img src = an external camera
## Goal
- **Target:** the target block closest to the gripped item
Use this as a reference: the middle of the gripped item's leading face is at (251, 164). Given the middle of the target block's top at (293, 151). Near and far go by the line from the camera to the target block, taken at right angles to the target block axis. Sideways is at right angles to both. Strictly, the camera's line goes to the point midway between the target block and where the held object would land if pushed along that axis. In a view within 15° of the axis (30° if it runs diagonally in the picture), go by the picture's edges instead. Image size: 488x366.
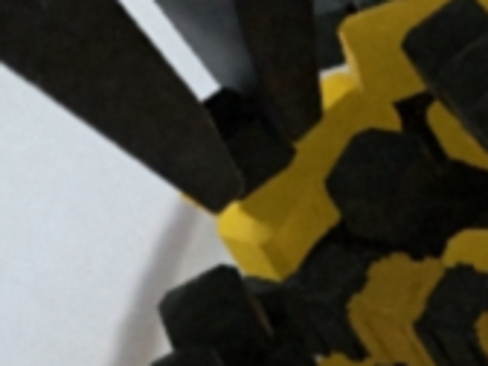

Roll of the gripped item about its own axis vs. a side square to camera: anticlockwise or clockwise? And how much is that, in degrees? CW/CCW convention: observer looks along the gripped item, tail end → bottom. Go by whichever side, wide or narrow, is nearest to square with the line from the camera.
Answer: anticlockwise, 2 degrees

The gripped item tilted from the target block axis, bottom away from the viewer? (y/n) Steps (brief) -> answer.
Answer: If it were straight, the gripped item would be seen about 50° from end-on
It's seen about 58° from end-on
Its tail end leans 58 - 50 = 8° away from the viewer, so its bottom points toward the viewer
=> no

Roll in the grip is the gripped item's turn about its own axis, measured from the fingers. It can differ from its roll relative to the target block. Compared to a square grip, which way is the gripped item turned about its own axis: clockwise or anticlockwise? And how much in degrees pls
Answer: clockwise, 13 degrees

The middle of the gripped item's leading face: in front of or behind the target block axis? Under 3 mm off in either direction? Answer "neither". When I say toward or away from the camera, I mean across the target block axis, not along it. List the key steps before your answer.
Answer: Bottom at (251, 164), target block at (293, 151)
Gap along the axis ≈ 3.3 mm
Pushed straight on, it lands at (265, 187)
Its miss has a component of 15.9 px toward the viewer
Scale that way ≈ 6.73 px/mm
Offset = 15.9 / 6.73 = 2.4 mm
=> neither
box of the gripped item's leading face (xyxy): [200, 120, 302, 209]
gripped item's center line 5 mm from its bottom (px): (225, 127)
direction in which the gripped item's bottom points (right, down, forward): [0.45, 0.72, 0.53]
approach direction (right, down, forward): [0.37, 0.67, 0.64]
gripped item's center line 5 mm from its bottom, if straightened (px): (229, 130)
